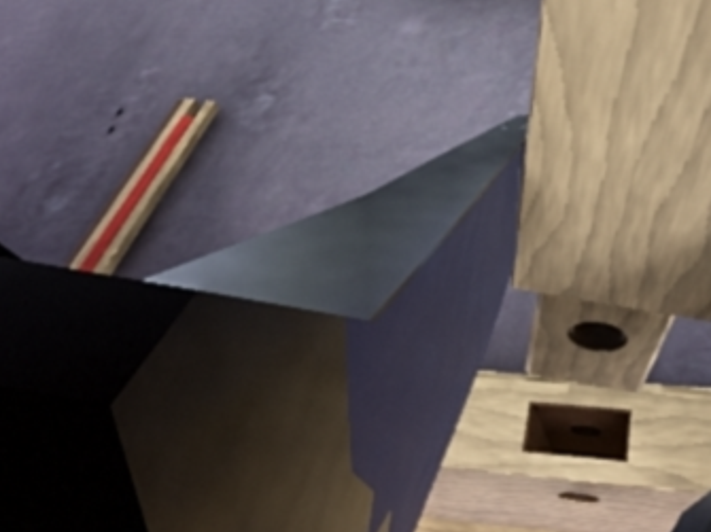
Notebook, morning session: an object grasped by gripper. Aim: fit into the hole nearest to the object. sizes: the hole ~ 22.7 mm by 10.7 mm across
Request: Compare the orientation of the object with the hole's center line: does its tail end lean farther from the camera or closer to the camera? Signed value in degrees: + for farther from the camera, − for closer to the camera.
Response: 1
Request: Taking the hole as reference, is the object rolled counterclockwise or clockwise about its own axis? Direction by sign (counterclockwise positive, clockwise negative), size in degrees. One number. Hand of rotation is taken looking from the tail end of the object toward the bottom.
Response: 0
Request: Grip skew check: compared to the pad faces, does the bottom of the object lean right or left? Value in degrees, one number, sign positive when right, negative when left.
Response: 0
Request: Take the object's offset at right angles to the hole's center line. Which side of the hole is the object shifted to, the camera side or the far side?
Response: The far side, 0.8 mm.
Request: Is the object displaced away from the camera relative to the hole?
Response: Yes
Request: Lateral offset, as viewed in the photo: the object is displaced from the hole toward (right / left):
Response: Right
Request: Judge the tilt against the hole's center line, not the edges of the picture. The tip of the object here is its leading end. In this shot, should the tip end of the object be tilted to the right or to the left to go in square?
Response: It should be tilted to the right.
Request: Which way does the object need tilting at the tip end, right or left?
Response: Right
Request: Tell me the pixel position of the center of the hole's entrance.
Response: (576, 430)
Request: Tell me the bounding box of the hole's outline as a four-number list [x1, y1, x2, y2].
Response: [523, 402, 629, 460]
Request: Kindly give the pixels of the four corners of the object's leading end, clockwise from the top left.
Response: (532, 329), (643, 348), (640, 395), (523, 375)
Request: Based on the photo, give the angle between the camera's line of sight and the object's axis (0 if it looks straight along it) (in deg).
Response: 28°
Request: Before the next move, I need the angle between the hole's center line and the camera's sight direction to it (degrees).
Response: 18°
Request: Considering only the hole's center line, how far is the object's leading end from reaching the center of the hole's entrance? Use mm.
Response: 34.7 mm
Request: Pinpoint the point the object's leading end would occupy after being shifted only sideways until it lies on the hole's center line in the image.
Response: (558, 373)
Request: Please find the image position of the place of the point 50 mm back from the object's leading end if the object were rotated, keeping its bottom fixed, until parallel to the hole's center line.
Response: (551, 218)
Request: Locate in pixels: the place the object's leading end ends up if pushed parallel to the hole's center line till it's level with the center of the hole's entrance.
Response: (598, 420)
